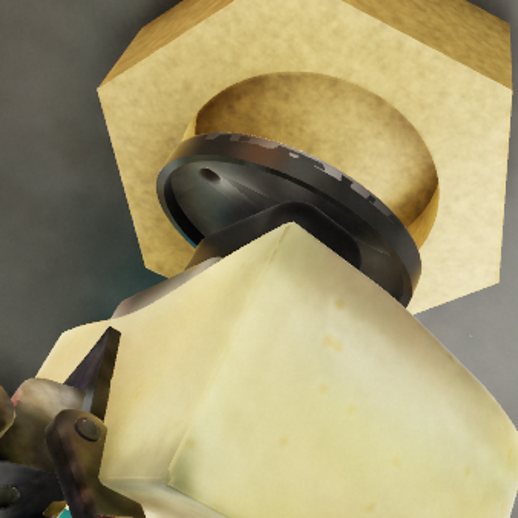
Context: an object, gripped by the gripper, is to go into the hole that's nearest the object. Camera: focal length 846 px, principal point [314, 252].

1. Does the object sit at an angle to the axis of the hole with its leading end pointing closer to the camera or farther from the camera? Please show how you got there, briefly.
If it were straight, the object would be seen about 39° from end-on
It's seen about 64° from end-on
Its rear end leans 64 - 39 = 25° farther from the camera, so its leading end points closer to the camera
Final answer: closer

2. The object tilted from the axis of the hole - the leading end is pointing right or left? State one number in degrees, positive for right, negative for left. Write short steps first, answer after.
Leading end at [292, 224]
50 mm back along its center line: [201, 400]
If it were straight, that would be at [249, 371]
The difference has a component of 40.1 px left
At about 4.63 px/mm, that's 40.1 / 4.63 = 8.7 mm
Its rear end leans asin(8.7 / 50) = 10° that way, so its leading end points right
Final answer: 10

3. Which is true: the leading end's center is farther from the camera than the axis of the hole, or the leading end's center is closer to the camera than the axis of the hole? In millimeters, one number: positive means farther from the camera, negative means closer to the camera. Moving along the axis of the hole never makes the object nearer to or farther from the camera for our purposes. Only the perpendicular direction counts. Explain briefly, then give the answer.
Leading end at [292, 224], hole at [306, 191]
Gap along the axis ≈ 18.7 mm
Pushed straight in, it lands at [305, 181]
Its miss has a component of 8.8 px closer to the camera
Scale that way ≈ 3.0 px/mm
Offset = 8.8 / 3.0 = 2.9 mm
Final answer: -2.9
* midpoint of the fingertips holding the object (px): [227, 429]
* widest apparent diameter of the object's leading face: 277 px
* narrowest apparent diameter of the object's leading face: 124 px
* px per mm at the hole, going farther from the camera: 3.0
